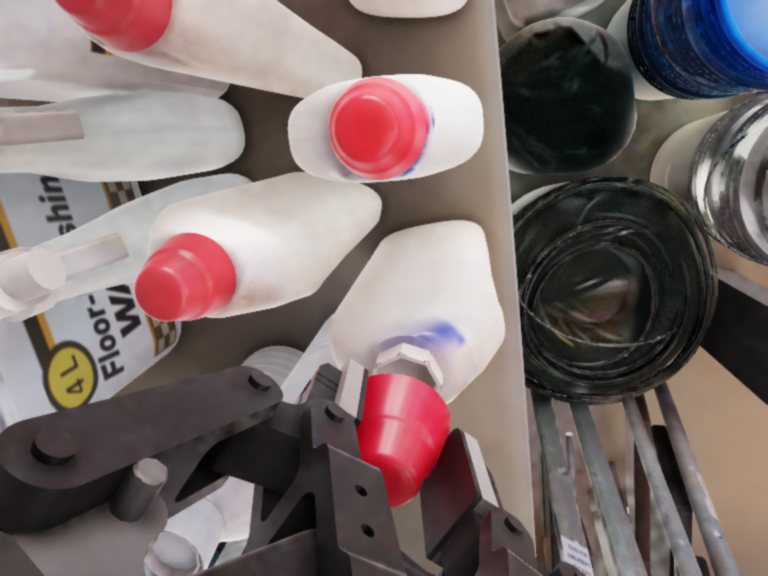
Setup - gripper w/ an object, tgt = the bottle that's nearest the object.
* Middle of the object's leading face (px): x=395, y=416
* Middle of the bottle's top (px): x=404, y=389
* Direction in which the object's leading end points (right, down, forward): [0.16, -0.46, 0.87]
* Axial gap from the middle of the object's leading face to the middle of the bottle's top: 33.3 mm
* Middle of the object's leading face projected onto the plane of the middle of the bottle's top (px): x=405, y=371
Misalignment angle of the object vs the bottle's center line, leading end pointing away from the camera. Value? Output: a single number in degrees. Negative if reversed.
-11
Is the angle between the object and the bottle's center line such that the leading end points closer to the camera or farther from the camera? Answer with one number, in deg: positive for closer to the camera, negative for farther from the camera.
11
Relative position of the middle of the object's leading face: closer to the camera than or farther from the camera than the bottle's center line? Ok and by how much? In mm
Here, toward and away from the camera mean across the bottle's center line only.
Closer, 7.5 mm
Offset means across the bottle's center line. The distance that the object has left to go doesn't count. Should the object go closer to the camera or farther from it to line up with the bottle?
Farther
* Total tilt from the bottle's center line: 11 degrees
